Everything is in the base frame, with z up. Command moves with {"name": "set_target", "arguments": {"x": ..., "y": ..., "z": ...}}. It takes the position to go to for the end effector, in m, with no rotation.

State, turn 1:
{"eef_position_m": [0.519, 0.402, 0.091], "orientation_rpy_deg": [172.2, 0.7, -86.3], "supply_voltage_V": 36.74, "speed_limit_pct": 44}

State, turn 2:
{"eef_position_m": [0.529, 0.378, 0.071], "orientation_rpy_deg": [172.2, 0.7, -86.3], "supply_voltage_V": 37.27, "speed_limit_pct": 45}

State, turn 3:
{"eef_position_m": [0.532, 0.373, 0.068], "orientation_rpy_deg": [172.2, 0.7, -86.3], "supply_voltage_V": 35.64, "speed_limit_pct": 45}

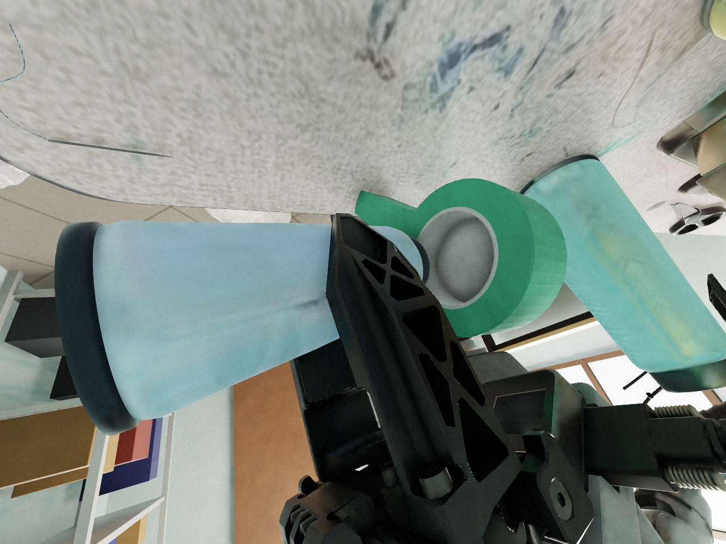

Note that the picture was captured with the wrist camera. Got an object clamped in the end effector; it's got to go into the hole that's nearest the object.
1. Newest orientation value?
[172.2, 0.7, -86.3]
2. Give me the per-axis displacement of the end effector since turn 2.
[0.003, -0.005, -0.003]
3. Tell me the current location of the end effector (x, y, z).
[0.532, 0.373, 0.068]
